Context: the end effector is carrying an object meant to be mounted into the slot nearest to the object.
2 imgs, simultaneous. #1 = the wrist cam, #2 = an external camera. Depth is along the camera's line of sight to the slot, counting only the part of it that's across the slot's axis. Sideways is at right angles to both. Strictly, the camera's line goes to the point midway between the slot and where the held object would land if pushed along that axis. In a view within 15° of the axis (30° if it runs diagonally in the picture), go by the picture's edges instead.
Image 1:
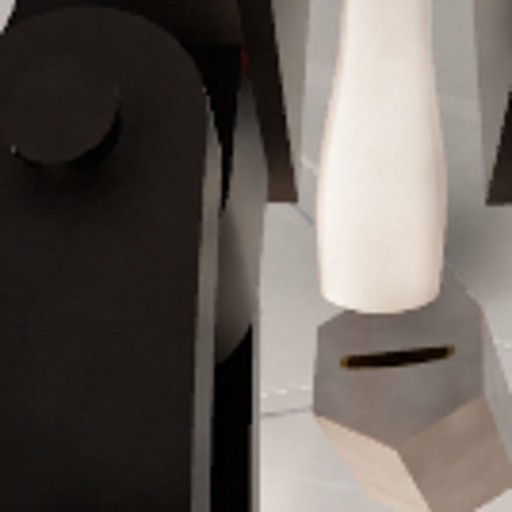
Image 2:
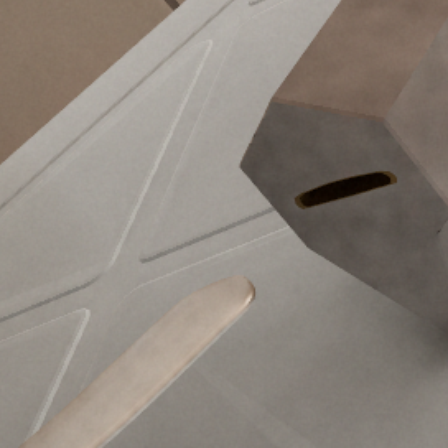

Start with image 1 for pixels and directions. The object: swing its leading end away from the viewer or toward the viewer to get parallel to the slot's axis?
Toward

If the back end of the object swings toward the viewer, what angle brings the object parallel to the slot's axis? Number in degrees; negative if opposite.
-13.5

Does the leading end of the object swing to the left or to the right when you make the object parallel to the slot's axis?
Right

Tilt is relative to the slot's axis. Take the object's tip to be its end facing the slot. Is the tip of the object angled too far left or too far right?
Too far left

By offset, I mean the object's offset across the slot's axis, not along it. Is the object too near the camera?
Yes
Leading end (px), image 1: (380, 309)
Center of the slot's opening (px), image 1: (396, 358)
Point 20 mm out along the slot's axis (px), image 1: (365, 291)
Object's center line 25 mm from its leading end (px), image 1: (378, 226)
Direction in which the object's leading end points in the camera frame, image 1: [-0.07, 0.55, 0.84]
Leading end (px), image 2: (242, 279)
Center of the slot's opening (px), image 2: (342, 188)
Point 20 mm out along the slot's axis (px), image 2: (277, 293)
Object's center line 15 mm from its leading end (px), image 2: (157, 355)
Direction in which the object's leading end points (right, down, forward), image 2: [0.62, -0.55, 0.56]
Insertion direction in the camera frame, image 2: [0.37, -0.63, 0.68]
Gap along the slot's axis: 21 mm
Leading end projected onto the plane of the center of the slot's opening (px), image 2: (312, 171)
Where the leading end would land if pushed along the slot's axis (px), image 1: (412, 378)

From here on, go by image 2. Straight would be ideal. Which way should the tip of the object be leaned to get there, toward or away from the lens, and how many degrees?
Away from the lens, 8.3°

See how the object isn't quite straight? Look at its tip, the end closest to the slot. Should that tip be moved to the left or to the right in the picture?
Left

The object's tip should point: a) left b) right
a
